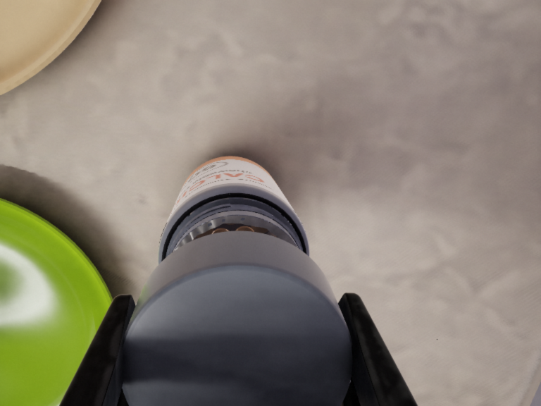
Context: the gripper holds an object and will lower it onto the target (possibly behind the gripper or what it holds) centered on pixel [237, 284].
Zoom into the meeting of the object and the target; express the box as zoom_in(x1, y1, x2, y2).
zoom_in(90, 76, 420, 406)
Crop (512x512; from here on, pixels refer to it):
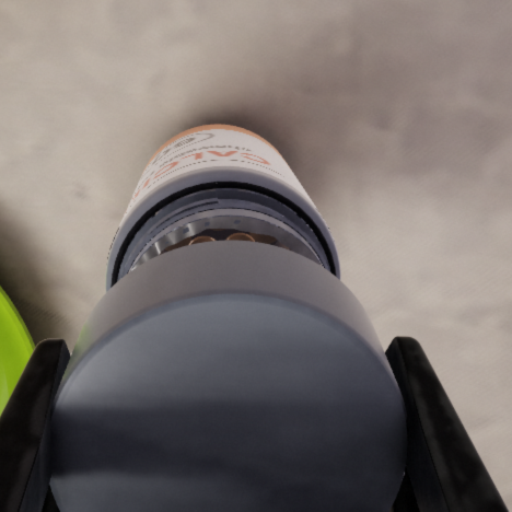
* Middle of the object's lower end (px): (229, 386)
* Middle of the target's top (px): (228, 322)
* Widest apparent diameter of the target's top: 222 px
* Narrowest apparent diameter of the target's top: 206 px
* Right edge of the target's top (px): (337, 312)
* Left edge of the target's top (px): (116, 333)
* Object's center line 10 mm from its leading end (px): (230, 424)
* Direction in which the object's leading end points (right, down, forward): [-0.07, -0.29, 0.95]
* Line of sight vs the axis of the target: 22°
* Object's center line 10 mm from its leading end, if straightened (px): (231, 419)
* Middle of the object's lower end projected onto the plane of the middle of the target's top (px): (225, 333)

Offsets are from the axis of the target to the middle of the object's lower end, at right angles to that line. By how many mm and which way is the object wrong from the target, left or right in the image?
1 mm left

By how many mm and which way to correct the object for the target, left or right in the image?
1 mm right

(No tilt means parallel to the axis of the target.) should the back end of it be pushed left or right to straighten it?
right

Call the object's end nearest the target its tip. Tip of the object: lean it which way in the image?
Left

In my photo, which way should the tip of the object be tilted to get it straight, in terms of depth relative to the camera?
Away from the camera

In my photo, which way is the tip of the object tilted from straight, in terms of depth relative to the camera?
Toward the camera

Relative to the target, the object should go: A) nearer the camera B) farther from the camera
A
